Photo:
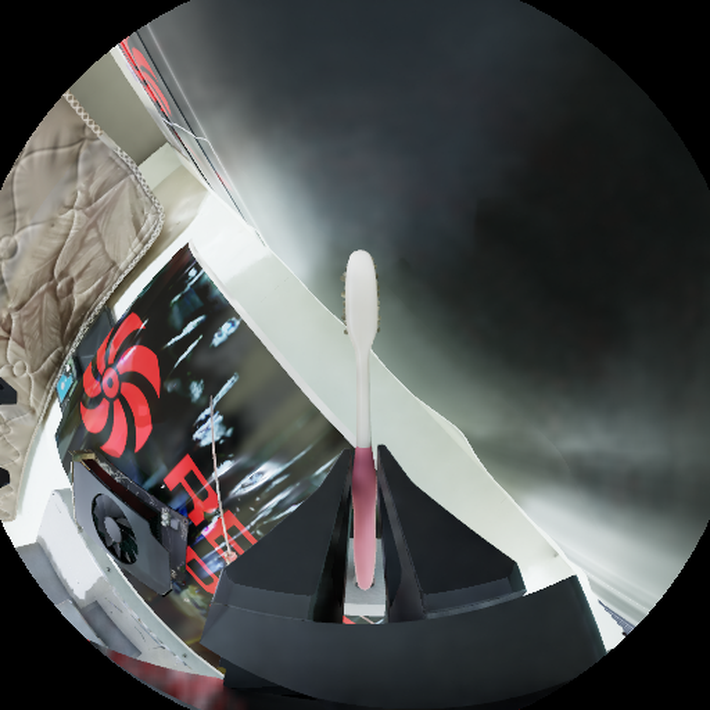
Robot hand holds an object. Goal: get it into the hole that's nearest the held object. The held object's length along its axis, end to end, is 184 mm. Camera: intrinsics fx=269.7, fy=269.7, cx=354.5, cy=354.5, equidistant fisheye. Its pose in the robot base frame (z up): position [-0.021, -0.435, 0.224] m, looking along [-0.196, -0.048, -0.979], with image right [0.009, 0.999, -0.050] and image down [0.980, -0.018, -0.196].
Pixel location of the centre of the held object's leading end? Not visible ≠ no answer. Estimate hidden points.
[364, 588]

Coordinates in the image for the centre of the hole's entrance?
[364, 580]

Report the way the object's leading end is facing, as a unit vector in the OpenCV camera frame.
[0.02, 0.98, 0.18]

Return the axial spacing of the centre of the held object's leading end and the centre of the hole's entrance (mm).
1.4 mm

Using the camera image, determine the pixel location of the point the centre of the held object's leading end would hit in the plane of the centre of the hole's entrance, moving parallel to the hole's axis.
[364, 589]

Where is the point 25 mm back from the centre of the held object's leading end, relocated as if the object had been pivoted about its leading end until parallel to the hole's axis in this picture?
[364, 570]

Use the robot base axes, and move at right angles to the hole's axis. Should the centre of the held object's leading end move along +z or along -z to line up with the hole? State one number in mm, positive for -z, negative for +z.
6.4

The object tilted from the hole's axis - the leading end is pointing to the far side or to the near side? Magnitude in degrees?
near side, 3°

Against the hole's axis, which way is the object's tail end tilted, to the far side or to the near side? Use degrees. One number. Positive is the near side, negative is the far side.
-3

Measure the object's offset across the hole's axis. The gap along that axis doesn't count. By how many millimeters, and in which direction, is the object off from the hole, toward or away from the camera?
7.0 mm toward the camera

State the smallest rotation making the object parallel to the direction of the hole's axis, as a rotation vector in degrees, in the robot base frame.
[0, 3, 0]

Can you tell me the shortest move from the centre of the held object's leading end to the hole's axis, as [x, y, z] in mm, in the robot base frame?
[-2.9, -0.5, -6.4]

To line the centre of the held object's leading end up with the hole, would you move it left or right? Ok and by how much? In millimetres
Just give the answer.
left, 0.3 mm

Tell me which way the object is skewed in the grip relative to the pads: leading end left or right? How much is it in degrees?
0°

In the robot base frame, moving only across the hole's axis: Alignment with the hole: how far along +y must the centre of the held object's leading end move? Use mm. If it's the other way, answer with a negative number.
-0.5
